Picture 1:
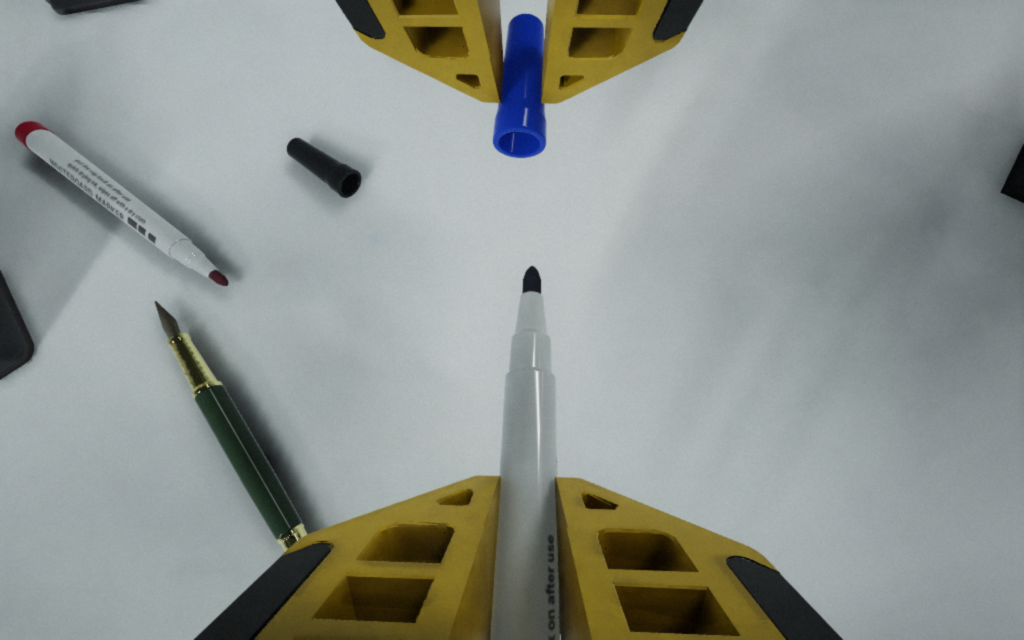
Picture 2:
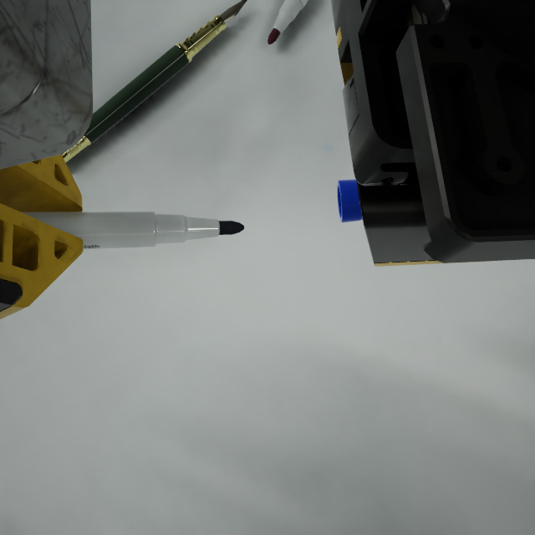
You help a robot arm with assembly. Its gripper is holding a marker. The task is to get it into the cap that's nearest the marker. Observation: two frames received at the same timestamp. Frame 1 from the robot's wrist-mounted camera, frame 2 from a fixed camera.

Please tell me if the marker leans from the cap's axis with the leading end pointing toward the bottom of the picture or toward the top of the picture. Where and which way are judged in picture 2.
down
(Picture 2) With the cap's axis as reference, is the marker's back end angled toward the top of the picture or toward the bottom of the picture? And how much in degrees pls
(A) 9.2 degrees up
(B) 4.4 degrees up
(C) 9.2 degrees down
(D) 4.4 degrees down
B
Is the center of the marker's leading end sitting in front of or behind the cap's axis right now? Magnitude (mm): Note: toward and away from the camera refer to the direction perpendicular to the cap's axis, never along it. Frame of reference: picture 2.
behind, 0.4 mm
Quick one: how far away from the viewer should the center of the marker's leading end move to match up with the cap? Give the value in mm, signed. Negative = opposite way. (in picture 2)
-0.4
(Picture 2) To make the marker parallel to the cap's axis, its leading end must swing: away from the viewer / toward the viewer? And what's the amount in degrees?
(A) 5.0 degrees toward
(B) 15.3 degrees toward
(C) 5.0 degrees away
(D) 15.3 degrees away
B
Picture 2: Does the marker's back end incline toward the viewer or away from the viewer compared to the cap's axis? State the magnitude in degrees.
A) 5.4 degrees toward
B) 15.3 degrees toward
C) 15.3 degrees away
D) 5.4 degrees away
B
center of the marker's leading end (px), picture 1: (532, 266)
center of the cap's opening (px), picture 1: (519, 144)
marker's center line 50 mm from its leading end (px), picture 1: (528, 476)
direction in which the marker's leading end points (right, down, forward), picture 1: [0.04, -0.89, 0.45]
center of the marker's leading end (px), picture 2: (244, 227)
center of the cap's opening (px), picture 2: (339, 201)
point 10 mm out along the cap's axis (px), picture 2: (308, 204)
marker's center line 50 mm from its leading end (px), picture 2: (86, 230)
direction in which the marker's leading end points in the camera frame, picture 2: [0.97, -0.04, 0.22]
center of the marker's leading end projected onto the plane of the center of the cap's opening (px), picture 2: (340, 218)
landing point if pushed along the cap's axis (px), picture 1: (537, 150)
